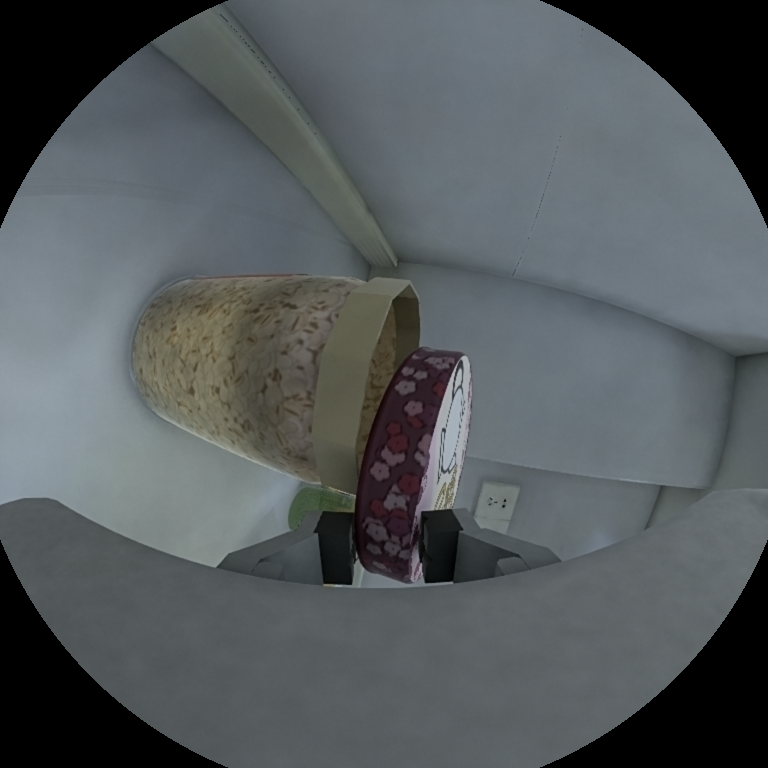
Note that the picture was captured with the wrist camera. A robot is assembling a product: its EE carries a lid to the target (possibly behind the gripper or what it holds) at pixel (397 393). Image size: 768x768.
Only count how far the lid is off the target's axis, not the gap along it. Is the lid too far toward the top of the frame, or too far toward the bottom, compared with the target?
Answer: Too far toward the bottom
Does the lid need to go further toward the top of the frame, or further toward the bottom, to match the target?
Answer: Further toward the top
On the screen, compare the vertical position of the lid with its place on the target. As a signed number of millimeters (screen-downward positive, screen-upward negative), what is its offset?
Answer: +28.5 mm
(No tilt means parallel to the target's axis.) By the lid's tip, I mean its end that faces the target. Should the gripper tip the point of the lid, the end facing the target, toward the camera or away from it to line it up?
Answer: Toward the camera
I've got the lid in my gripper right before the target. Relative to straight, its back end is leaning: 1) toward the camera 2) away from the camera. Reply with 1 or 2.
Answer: 1
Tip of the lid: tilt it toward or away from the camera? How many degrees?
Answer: Toward, 10°
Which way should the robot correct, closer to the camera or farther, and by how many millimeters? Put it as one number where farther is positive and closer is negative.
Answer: -9.3 mm
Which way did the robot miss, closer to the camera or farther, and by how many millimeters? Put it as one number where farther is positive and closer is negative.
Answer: +9.3 mm
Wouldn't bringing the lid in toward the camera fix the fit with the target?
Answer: Yes
